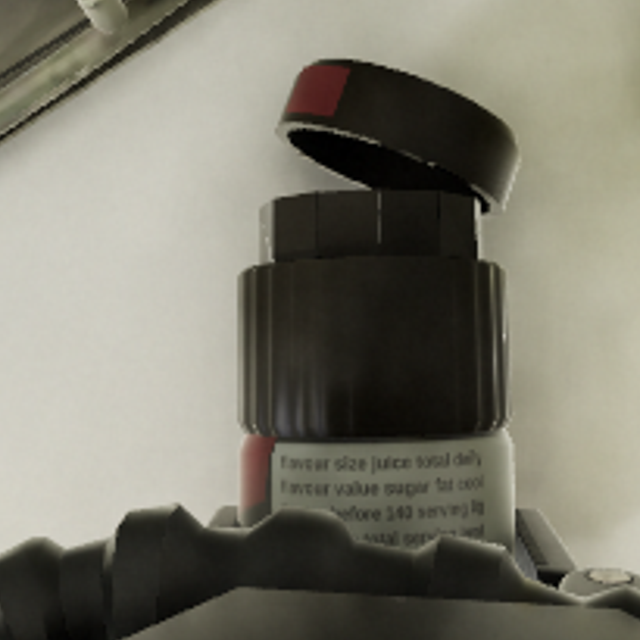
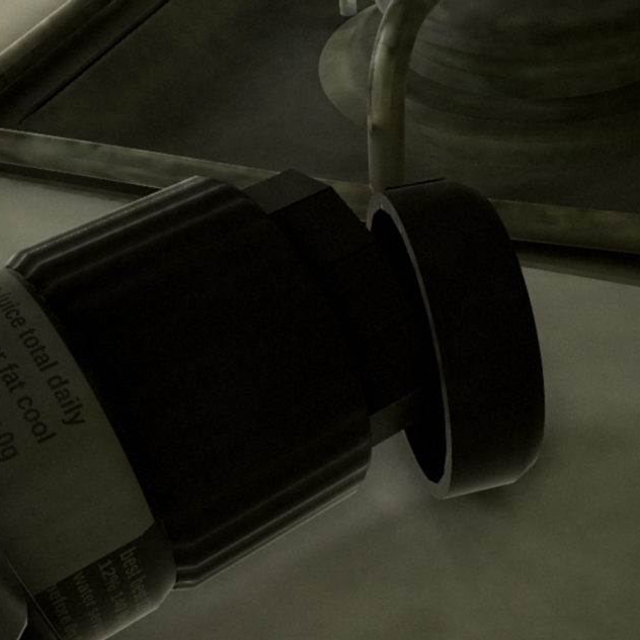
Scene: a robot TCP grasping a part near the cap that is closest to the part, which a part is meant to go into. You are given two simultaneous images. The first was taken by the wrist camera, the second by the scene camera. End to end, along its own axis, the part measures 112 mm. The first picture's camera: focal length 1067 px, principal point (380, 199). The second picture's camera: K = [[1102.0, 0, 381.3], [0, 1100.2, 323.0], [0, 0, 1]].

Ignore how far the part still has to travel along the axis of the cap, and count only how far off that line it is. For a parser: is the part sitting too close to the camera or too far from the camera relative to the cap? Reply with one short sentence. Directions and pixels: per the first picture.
It is too close to the camera.
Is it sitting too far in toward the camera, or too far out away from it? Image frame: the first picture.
Too far in toward the camera
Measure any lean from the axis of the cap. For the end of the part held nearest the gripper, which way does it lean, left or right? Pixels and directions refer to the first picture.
right
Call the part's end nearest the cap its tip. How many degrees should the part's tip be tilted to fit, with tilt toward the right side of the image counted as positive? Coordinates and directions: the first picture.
21°
